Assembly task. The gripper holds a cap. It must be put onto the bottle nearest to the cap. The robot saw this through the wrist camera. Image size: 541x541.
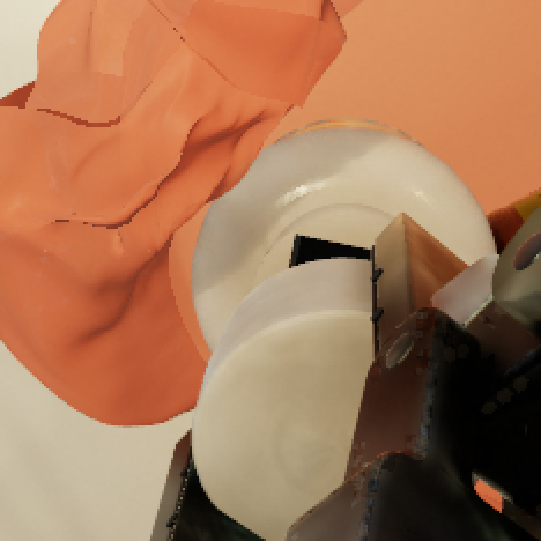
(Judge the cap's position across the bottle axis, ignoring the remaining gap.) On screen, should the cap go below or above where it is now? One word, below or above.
above
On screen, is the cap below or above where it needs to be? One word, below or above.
below
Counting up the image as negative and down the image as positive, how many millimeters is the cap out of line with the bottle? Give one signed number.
+7 mm
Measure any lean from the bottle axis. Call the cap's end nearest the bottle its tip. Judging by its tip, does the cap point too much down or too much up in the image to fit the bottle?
up
